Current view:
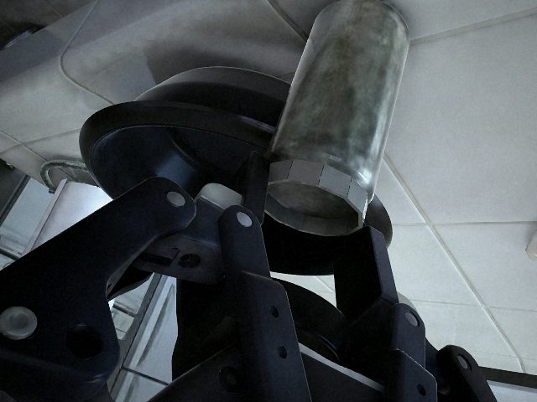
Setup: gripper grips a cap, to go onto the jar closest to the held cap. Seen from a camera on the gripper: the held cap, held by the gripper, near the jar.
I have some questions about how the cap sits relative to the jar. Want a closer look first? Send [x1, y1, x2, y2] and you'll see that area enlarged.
[110, 80, 410, 380]
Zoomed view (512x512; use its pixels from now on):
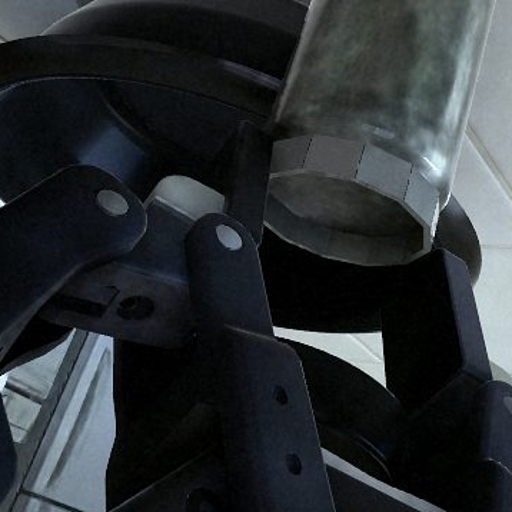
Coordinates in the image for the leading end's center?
(285, 400)
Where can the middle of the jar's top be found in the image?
(337, 221)
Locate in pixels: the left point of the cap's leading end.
(167, 361)
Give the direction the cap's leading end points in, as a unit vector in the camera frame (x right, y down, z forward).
[0.29, -0.74, 0.60]
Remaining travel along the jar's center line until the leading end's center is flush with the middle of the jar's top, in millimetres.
38 mm
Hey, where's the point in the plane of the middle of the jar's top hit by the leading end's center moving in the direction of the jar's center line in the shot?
(340, 215)
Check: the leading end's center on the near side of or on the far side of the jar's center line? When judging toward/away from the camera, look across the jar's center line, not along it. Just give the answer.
Near side
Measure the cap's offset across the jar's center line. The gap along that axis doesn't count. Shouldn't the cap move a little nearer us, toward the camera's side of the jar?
No
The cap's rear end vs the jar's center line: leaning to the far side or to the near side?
Near side
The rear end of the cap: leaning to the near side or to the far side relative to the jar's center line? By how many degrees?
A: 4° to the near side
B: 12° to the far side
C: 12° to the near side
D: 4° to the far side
C
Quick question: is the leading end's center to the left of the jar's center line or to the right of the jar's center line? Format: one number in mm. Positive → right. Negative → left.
0
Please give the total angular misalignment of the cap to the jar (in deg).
12
